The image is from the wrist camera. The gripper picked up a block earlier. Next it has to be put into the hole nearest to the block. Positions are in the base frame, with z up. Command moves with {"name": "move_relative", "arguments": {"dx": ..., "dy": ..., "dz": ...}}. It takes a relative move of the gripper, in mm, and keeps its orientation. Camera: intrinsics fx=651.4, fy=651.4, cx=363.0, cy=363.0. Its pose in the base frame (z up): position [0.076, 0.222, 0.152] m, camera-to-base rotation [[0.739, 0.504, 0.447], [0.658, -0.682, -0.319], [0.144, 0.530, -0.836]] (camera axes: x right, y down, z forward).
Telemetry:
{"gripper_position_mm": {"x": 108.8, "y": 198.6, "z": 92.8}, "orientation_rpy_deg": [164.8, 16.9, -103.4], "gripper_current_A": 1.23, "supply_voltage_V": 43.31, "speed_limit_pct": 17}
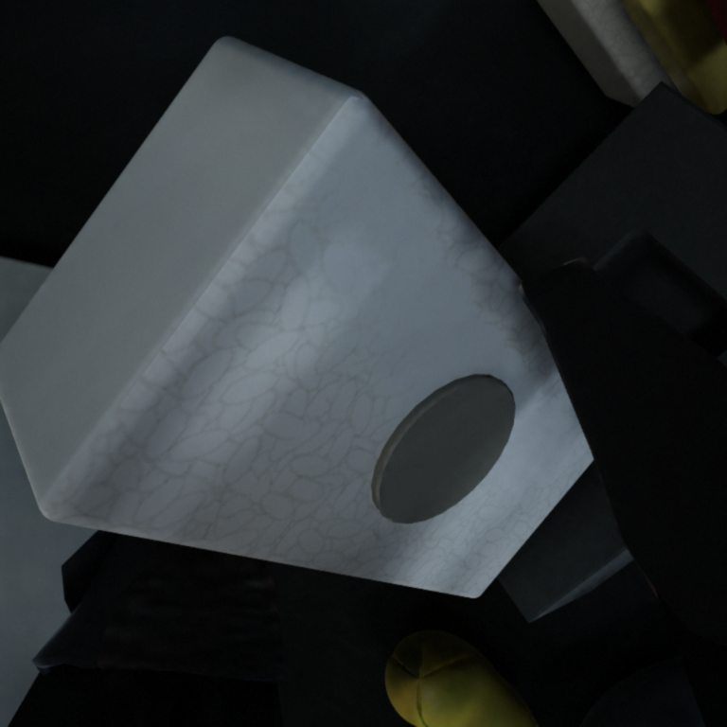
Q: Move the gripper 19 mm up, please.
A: {"name": "move_relative", "arguments": {"dx": 0.0, "dy": 0.0, "dz": 19.0}}
